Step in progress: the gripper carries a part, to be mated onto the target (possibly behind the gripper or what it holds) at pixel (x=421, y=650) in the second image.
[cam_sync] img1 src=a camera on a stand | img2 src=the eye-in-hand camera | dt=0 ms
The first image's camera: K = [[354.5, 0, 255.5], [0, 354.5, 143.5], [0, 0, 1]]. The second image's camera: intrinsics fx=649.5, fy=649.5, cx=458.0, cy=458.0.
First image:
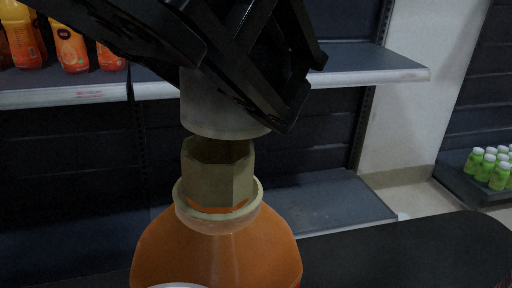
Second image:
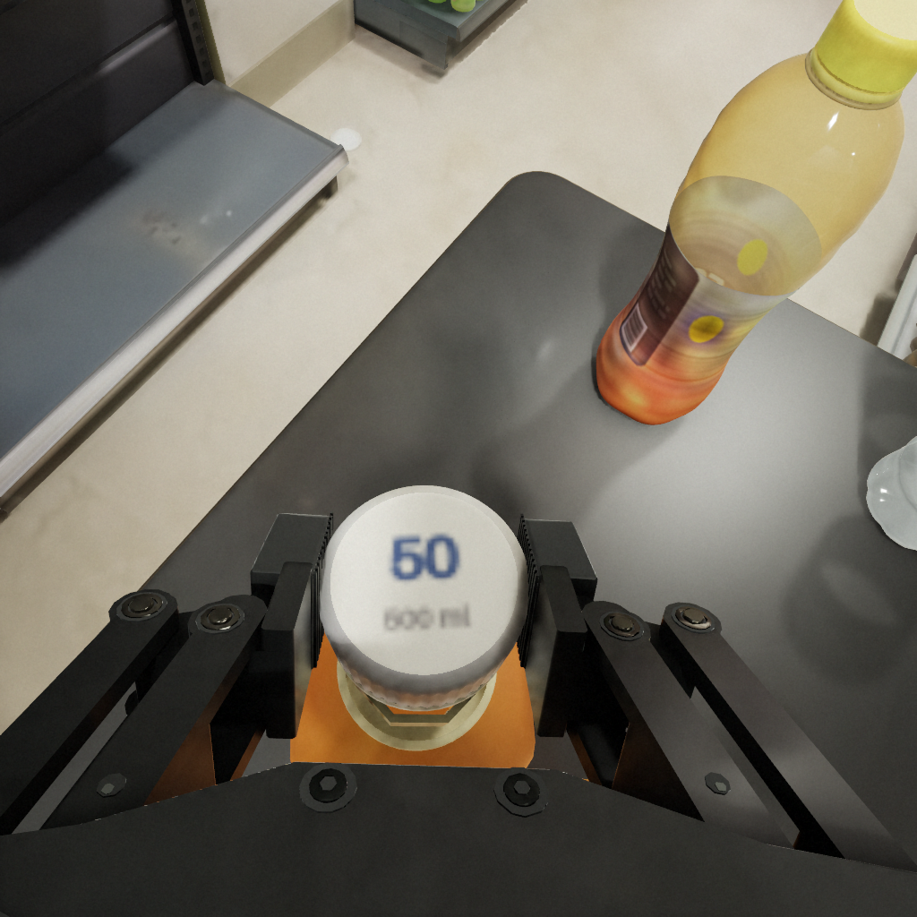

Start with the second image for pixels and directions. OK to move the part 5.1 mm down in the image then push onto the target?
Not yet. Tilt the part's rear end 3° down in the image, pivoting on its bottom. Then make that move, and push it straight on.
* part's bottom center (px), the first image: [228, 120]
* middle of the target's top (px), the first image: [218, 146]
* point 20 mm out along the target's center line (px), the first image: [218, 92]
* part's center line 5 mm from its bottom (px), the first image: [228, 106]
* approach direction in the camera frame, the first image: [-0.05, 0.87, 0.50]
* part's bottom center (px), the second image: [422, 613]
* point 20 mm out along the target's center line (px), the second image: [426, 631]
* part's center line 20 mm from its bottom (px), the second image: [424, 579]
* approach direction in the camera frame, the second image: [-0.09, 0.41, 0.91]
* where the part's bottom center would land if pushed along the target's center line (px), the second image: [420, 622]
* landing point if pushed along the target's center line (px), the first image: [228, 141]
